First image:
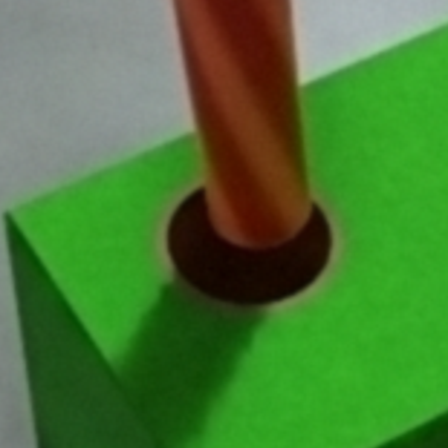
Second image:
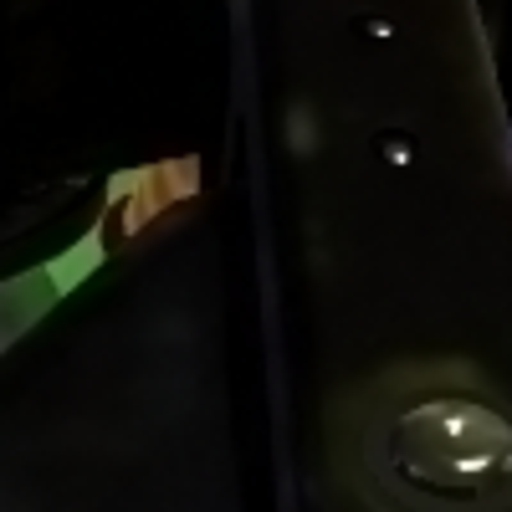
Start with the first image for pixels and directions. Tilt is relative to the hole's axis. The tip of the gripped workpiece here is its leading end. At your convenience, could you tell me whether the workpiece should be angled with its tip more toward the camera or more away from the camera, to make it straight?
Away
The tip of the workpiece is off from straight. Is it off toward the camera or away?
toward
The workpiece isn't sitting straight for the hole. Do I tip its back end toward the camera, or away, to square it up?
Toward
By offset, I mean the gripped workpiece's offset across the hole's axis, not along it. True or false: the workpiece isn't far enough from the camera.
False
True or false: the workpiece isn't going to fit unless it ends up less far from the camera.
True
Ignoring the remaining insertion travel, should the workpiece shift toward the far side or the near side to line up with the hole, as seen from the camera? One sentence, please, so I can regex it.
It should shift toward the near side.
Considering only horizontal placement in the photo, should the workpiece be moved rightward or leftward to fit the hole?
It should be moved leftward.
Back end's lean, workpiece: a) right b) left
b
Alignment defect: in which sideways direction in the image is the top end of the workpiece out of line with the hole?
Left
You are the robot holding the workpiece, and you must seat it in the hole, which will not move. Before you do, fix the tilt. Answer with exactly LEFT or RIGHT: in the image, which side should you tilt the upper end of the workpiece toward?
RIGHT
